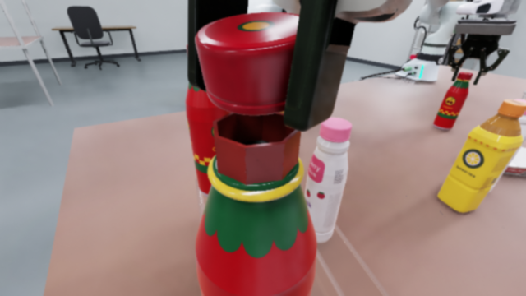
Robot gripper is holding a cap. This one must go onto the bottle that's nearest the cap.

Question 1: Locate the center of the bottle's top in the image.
(255, 125)
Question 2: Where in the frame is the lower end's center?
(260, 86)
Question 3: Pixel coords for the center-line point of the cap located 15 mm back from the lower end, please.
(257, 40)
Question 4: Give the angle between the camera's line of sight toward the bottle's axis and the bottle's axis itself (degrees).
64.8°
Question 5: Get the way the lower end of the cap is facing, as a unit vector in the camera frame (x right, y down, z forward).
[0.07, 0.74, 0.67]
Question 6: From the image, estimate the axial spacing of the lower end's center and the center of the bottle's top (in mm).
11 mm
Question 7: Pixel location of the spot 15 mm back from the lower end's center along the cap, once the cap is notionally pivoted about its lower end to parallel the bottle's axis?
(261, 37)
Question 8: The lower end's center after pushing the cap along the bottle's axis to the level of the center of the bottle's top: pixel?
(260, 117)
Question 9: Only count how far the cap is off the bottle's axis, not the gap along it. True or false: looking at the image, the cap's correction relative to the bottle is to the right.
False
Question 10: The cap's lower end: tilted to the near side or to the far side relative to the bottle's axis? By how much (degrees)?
far side, 11.5°
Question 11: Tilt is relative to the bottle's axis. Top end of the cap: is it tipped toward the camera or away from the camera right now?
toward
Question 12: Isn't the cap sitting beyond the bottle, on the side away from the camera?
Yes
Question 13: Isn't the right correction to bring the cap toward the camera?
Yes
